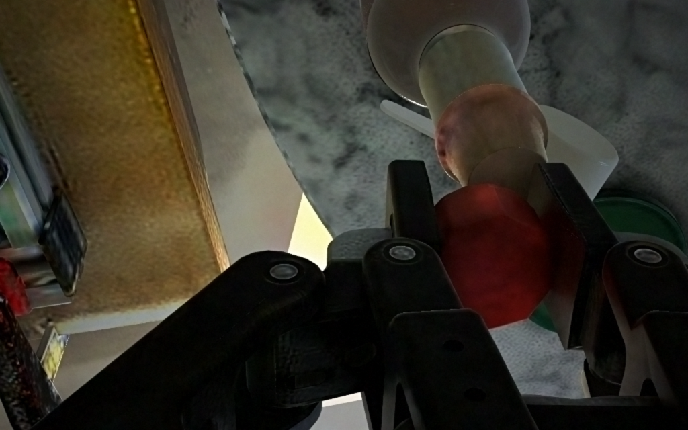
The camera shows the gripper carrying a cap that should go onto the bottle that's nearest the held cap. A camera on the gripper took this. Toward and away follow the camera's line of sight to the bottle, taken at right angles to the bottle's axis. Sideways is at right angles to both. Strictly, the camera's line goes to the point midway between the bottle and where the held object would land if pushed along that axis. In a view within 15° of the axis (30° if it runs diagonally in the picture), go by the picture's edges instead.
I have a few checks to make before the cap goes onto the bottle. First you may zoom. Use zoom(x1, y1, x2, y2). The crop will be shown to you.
zoom(300, 80, 610, 390)
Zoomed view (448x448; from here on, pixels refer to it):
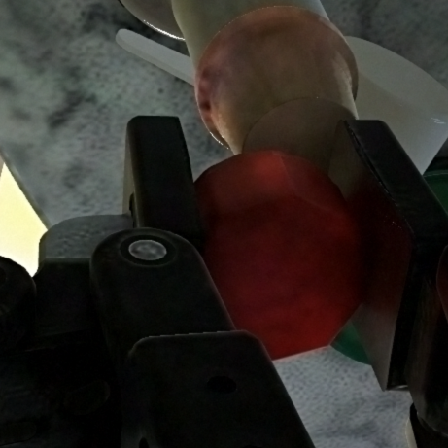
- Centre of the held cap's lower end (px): [257, 230]
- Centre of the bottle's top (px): [302, 150]
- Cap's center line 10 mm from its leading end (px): [269, 266]
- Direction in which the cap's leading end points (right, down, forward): [-0.01, -0.46, 0.89]
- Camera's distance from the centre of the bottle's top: 17.8 cm
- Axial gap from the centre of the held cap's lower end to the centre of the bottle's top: 15.0 mm
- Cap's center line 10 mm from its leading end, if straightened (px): [271, 274]
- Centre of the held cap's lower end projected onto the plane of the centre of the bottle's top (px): [240, 171]

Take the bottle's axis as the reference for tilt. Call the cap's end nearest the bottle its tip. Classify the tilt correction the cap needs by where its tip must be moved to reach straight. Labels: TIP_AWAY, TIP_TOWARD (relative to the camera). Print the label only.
TIP_TOWARD

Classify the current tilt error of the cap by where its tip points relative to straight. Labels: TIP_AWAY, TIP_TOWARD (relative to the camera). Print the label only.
TIP_AWAY
